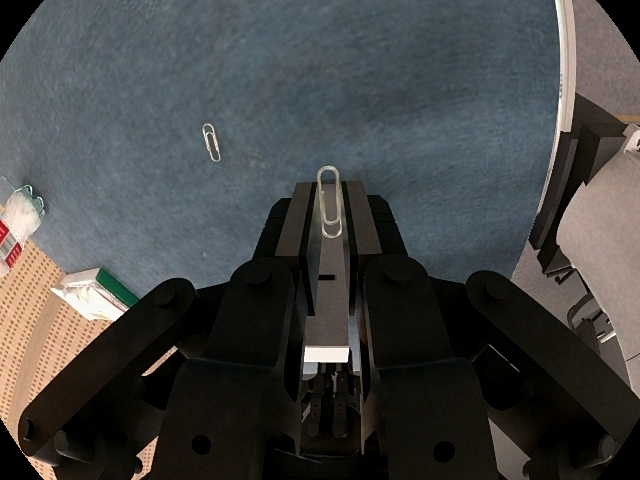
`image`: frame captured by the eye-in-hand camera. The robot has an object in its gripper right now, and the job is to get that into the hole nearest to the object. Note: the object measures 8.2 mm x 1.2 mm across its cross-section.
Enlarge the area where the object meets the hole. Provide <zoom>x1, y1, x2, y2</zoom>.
<zoom>240, 160, 400, 320</zoom>
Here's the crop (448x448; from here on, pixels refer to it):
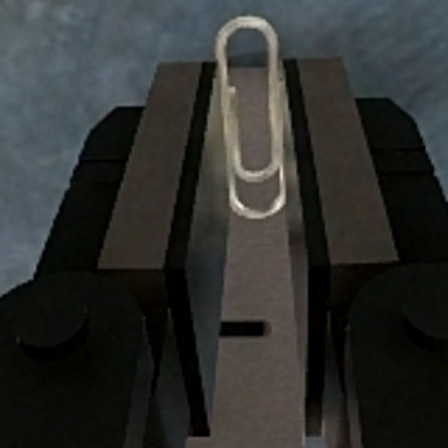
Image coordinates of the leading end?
x=259, y=216
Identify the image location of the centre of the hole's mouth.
x=235, y=329
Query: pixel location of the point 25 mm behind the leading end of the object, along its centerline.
x=250, y=44
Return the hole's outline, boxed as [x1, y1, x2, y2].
[204, 321, 265, 336]
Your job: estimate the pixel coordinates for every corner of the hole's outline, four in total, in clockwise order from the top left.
x=205, y=321, x=265, y=321, x=265, y=336, x=204, y=336
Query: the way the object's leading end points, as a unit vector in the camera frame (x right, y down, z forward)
[0.07, 0.78, 0.63]
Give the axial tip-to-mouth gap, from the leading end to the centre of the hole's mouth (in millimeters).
28.9 mm
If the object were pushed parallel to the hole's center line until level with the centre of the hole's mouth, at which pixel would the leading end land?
x=264, y=337
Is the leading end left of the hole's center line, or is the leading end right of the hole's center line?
Right
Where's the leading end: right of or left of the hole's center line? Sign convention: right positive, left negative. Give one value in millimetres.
+4.7
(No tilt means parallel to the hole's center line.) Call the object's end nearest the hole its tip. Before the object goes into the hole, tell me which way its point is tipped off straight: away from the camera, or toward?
Toward
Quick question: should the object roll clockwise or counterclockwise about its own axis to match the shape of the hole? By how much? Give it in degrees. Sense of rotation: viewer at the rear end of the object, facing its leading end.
Clockwise, 11°
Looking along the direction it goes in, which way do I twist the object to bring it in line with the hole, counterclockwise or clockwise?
Twist it 11° clockwise.
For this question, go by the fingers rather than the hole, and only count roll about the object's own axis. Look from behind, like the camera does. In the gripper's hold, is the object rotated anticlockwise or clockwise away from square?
It's rotated anticlockwise by 10 degrees.
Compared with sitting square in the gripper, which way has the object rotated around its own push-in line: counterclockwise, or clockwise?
It has rotated counterclockwise, by 10 degrees.
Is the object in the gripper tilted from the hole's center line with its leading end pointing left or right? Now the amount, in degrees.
0°
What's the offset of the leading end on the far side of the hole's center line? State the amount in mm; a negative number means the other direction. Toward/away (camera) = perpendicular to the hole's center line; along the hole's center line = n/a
-2.0
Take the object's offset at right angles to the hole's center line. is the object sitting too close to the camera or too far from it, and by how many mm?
too close to the camera, 2.0 mm
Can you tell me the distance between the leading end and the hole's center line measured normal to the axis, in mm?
5.1 mm
